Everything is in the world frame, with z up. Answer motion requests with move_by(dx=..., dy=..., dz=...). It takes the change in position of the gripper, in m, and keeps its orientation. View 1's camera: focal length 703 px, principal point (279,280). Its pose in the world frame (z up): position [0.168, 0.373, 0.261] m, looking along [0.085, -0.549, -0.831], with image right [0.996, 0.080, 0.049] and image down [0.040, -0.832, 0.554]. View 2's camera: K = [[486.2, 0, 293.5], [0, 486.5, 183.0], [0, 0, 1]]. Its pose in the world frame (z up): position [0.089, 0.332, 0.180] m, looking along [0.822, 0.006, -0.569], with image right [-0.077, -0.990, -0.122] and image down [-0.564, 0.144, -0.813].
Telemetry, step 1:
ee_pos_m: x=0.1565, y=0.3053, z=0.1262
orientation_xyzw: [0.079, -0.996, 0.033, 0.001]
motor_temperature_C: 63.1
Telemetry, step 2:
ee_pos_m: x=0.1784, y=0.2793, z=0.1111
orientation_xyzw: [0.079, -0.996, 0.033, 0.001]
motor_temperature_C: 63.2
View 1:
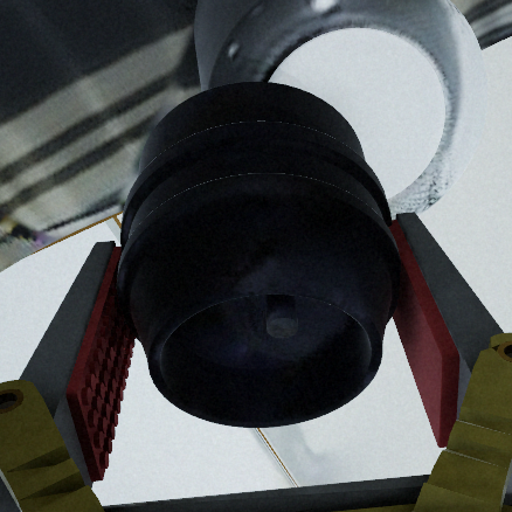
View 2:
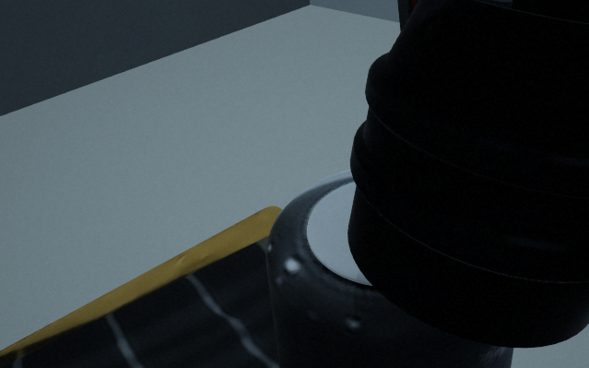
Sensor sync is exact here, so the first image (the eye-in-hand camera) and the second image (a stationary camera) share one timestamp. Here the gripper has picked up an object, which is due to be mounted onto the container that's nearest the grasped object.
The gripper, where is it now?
x=0.1784, y=0.2793, z=0.1111
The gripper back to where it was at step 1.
move_by(dx=-0.0219, dy=0.0260, dz=0.0151)
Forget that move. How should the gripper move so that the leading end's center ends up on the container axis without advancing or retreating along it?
move_by(dx=0.0258, dy=0.0136, dz=0.0000)
